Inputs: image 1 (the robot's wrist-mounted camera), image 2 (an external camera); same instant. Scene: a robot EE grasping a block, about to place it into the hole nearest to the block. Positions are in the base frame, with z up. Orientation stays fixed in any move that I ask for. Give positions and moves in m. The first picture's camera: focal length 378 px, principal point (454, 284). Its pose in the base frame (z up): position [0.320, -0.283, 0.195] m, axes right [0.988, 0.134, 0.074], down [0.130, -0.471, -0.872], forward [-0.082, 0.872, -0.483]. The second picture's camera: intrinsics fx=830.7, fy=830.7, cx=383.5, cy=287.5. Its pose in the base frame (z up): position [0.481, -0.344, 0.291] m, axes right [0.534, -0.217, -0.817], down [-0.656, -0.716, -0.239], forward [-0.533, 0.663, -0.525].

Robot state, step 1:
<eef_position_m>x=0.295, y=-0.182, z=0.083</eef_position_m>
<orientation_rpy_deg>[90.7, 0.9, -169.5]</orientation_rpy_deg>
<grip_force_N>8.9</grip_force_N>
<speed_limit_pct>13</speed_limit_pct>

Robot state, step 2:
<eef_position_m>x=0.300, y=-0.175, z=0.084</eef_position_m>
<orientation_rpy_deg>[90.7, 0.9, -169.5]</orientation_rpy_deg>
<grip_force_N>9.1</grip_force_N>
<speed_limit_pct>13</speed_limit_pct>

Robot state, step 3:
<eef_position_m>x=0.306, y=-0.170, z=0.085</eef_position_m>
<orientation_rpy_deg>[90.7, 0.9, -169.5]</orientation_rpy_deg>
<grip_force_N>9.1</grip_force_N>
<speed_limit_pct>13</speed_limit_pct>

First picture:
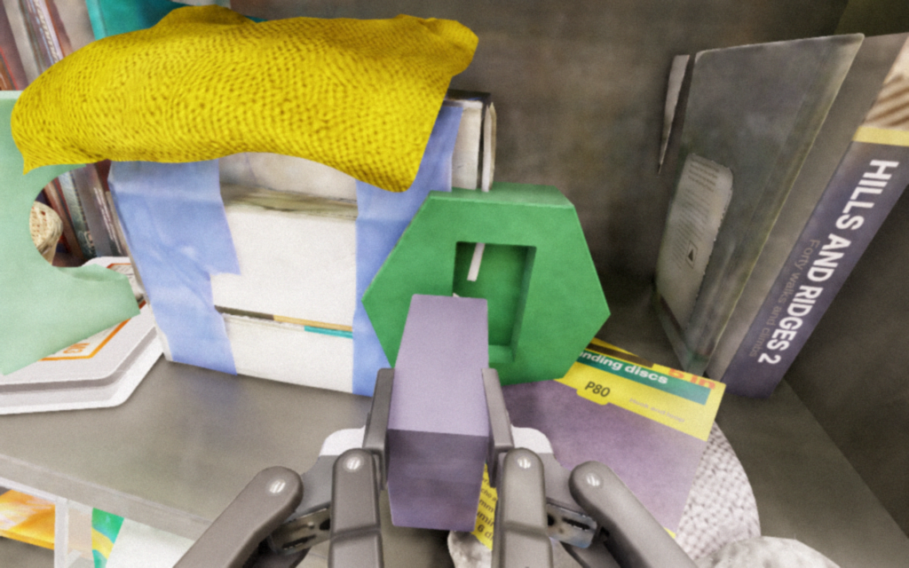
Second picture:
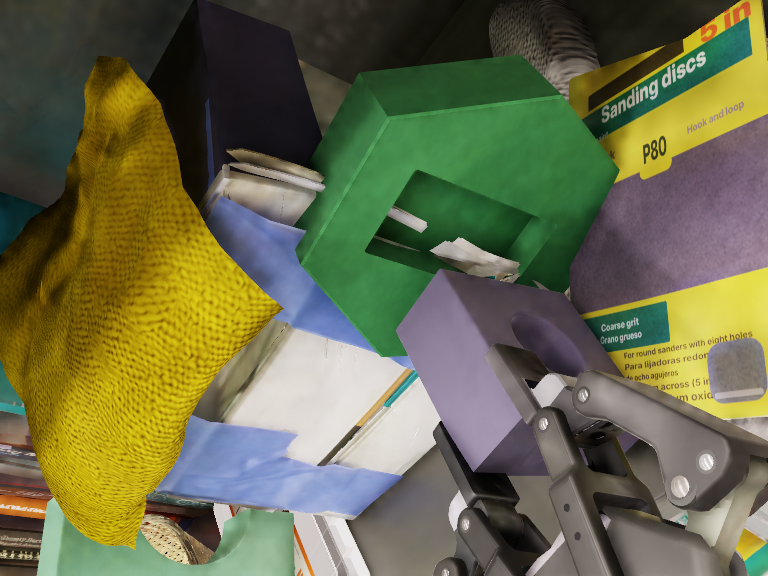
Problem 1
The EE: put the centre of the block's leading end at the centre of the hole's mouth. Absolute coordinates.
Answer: x=0.325, y=-0.149, z=0.102
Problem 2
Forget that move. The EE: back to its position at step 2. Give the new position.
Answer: x=0.300, y=-0.175, z=0.084
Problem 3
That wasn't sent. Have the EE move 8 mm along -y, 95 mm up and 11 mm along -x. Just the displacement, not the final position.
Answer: x=-0.011, y=-0.008, z=0.095
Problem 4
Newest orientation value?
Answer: [90.7, 0.9, -169.5]
